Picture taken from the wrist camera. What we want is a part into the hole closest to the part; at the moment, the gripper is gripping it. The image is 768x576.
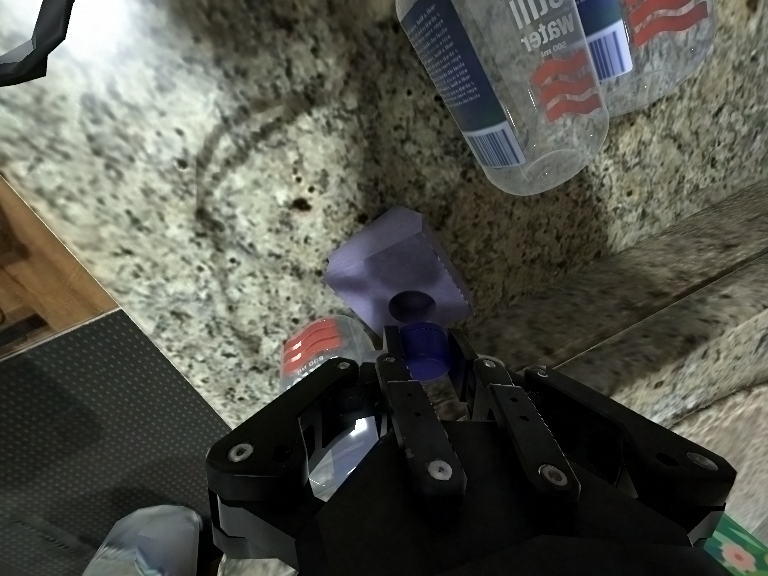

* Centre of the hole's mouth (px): [412, 308]
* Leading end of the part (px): [420, 337]
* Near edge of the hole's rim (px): [412, 290]
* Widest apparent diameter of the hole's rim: 48 px
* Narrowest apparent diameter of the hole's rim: 33 px
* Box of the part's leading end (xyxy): [395, 321, 447, 351]
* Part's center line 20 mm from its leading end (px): [423, 369]
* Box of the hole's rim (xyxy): [388, 290, 436, 324]
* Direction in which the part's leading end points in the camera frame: [0.01, -0.72, 0.69]
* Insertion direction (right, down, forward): [0.08, -0.67, 0.74]
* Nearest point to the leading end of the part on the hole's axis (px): [411, 347]
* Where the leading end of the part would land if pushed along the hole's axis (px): [420, 298]
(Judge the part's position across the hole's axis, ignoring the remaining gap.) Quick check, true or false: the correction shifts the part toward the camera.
False
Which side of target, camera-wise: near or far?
Near.
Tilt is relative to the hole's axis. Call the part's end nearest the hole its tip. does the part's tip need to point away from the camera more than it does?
yes
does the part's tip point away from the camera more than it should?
no
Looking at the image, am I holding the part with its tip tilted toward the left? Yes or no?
Yes
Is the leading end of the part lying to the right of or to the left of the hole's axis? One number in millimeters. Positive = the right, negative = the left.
+5.2
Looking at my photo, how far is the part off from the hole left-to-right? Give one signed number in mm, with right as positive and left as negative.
+5.2 mm
